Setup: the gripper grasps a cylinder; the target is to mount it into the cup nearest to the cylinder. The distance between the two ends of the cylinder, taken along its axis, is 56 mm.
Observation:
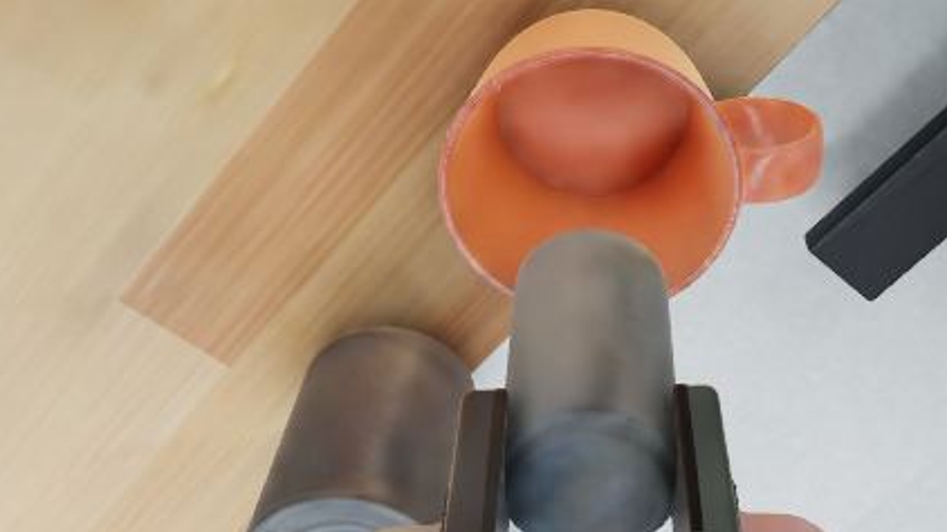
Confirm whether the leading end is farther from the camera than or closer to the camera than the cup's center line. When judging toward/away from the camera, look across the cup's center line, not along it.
farther

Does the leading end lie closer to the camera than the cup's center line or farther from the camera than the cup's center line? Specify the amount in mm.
farther, 12 mm

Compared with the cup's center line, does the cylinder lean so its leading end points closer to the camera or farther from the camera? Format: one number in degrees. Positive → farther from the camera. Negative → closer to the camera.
-1

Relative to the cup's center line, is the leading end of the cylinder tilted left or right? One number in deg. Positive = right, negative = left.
0

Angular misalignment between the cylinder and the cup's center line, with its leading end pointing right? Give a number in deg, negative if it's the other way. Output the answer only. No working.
0

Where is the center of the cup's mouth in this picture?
(591, 191)

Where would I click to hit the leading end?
(591, 292)

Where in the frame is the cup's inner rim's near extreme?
(594, 57)

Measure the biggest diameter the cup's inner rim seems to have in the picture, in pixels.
284 px

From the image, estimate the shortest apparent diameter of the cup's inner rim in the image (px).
252 px

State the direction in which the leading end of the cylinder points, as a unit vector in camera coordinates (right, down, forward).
[-0.05, -0.51, 0.86]

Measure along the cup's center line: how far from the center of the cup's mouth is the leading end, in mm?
16 mm

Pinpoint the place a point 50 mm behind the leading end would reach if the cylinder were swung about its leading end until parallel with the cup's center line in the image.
(588, 472)

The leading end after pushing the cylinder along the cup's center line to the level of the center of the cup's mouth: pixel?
(592, 247)
